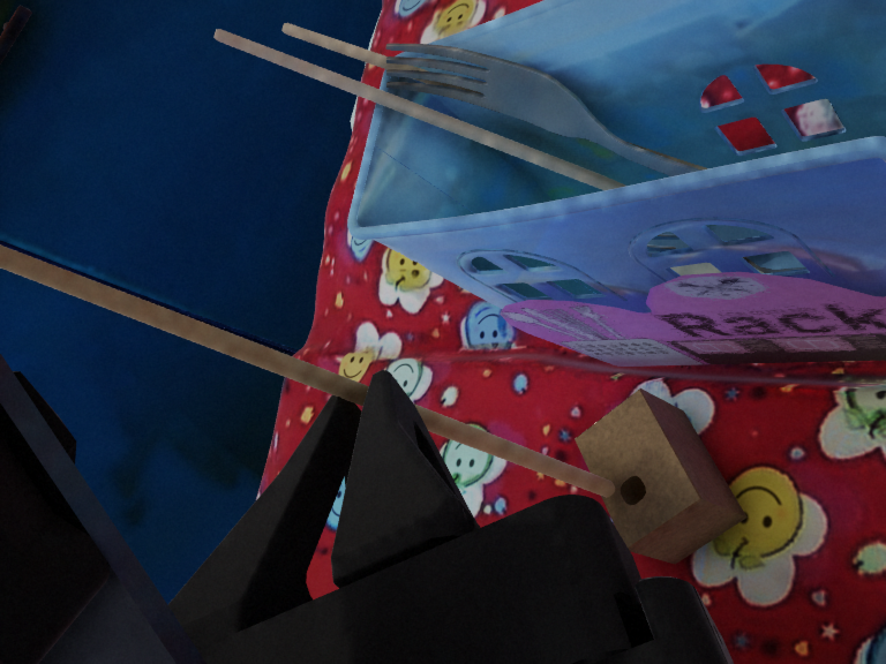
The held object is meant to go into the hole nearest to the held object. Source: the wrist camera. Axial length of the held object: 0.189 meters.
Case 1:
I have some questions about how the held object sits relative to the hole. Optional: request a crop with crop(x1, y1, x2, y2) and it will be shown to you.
crop(550, 420, 710, 580)
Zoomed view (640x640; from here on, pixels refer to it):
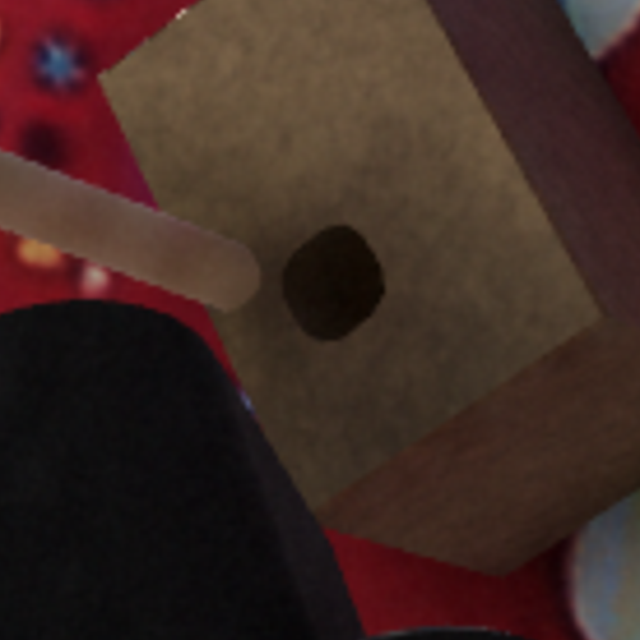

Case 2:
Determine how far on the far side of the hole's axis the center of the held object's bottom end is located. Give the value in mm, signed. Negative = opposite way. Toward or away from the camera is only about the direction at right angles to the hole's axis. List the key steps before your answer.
Leading end at [236, 278], hole at [332, 283]
Gap along the axis ≈ 2.1 mm
Pushed straight in, it lands at [251, 284]
Its miss has a component of 75.9 px further from the camera
Scale that way ≈ 11.32 px/mm
Offset = 75.9 / 11.32 = 6.7 mm
So: 6.7

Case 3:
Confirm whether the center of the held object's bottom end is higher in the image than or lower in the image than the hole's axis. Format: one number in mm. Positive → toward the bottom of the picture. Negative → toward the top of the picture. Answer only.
2.1
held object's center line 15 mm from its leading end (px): [122, 235]
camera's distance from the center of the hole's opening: 25.9 cm
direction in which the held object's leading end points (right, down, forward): [0.68, 0.34, 0.65]
